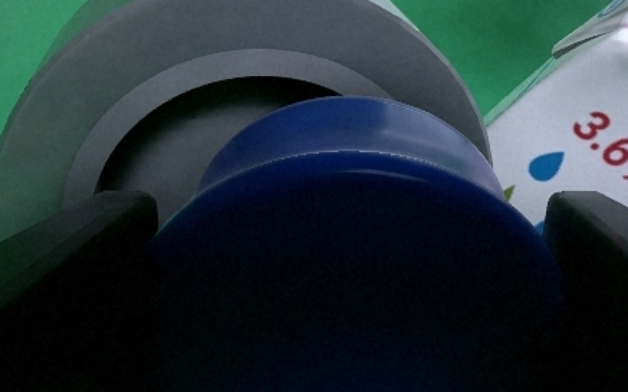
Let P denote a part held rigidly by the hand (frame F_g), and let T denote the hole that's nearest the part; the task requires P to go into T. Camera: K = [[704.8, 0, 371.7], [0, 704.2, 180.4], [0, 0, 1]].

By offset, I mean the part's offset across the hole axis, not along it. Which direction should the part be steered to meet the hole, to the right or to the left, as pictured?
It should be steered to the left.
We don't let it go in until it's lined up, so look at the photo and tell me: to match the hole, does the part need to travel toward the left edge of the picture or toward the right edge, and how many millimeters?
Toward the left edge, 11 mm
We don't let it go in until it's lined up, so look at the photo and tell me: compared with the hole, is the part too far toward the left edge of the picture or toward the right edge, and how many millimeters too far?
Toward the right edge, 11 mm
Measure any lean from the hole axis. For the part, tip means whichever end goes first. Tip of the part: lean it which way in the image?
Left
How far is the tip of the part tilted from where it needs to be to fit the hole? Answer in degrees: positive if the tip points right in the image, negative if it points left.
+11.1°
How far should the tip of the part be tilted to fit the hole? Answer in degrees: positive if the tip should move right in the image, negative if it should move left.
-11.1°
